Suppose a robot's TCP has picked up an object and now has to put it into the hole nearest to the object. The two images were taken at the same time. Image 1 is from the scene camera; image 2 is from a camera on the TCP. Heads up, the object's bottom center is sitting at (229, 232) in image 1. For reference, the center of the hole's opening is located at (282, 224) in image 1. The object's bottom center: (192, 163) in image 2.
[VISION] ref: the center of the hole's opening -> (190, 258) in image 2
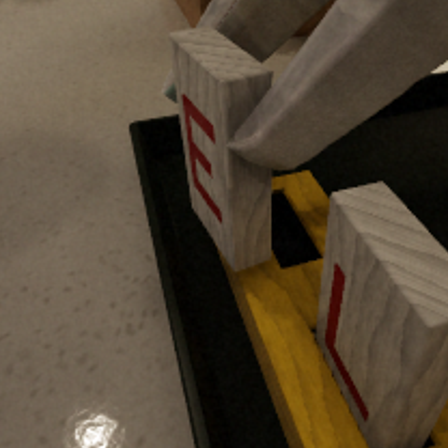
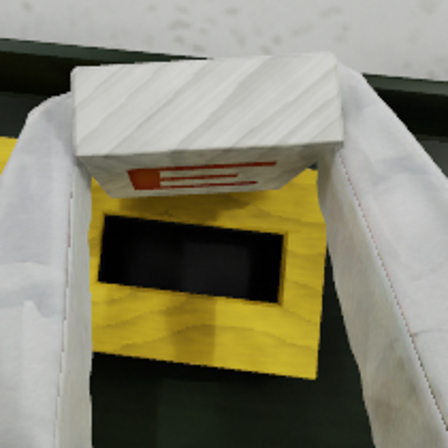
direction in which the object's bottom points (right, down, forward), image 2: [0.05, 0.15, 0.99]
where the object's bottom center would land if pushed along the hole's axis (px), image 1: (229, 239)
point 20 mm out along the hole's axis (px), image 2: (192, 254)

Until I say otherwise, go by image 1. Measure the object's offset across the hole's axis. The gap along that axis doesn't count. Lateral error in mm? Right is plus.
-17.0 mm

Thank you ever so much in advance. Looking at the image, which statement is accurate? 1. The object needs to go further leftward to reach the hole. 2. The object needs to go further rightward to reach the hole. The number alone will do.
2

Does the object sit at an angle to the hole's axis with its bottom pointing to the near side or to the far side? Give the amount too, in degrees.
1° to the near side
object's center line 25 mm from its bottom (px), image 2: (197, 143)
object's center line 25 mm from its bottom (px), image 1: (224, 163)
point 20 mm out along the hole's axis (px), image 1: (283, 173)

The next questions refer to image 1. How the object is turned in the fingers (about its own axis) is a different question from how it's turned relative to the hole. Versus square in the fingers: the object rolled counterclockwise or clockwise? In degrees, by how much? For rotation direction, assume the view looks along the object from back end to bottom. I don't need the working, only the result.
0°
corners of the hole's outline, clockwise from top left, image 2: (103, 211), (286, 231), (280, 306), (94, 284)

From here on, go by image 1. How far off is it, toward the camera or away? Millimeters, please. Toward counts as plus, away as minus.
+6.5 mm

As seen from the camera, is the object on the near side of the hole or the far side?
near
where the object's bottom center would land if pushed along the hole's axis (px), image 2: (192, 166)

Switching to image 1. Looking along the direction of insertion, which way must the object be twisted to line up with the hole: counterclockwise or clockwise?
clockwise

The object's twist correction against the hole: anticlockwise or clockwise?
The twist correction is clockwise.
